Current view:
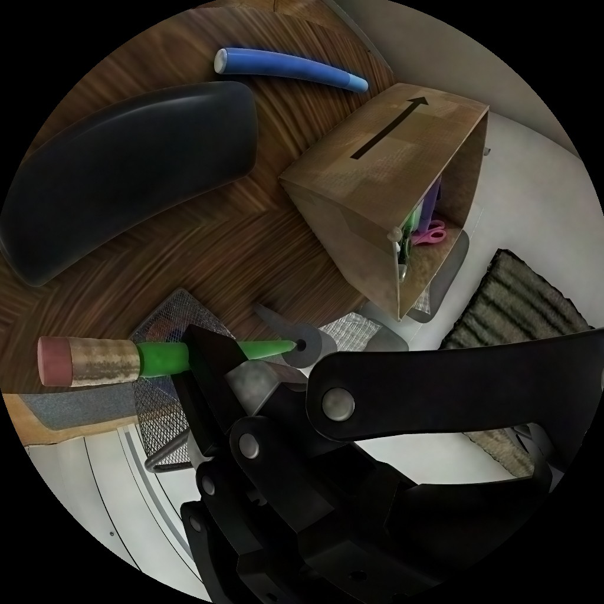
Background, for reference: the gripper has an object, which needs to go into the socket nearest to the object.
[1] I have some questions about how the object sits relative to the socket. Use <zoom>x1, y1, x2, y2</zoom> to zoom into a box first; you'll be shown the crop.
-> <zoom>250, 290, 350, 390</zoom>
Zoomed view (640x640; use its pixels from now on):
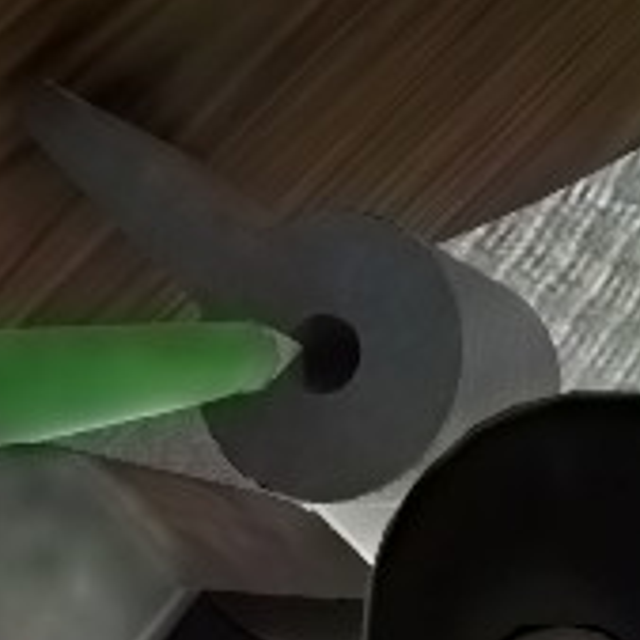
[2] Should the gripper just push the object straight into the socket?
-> Not yet. Swing the object's rear end 6 deg up in the image and 12 deg away from the camera, pivoting on its leading end. Shift the object 2.8 mm towards the camera. Then guide it straight in.
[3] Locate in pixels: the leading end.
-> [297, 347]
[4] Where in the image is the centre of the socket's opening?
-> [322, 353]
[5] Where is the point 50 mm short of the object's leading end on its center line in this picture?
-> [175, 365]
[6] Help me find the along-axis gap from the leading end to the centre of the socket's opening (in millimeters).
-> 2.6 mm
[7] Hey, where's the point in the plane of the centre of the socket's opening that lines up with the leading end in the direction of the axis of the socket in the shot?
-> [304, 350]
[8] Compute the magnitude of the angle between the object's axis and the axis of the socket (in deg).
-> 14 deg
